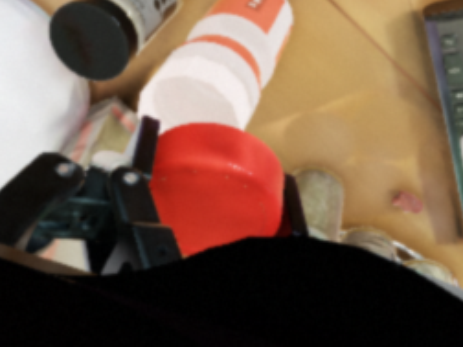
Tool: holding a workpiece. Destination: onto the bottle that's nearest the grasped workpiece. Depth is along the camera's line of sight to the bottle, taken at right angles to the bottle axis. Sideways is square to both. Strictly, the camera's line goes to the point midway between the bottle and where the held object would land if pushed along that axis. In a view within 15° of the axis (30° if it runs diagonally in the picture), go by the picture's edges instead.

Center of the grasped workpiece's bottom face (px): (212, 176)
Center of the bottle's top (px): (189, 121)
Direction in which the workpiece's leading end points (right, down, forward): [0.08, -0.60, 0.80]
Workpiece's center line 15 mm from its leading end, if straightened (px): (200, 202)
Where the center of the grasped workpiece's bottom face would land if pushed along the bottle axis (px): (232, 131)
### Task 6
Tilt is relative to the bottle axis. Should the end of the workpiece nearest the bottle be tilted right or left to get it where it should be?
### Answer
right
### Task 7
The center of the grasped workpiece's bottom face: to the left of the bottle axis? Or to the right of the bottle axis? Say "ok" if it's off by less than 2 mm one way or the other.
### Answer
Right
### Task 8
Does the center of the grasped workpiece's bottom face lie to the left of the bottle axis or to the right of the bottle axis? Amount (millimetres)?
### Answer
Right, 18.8 mm
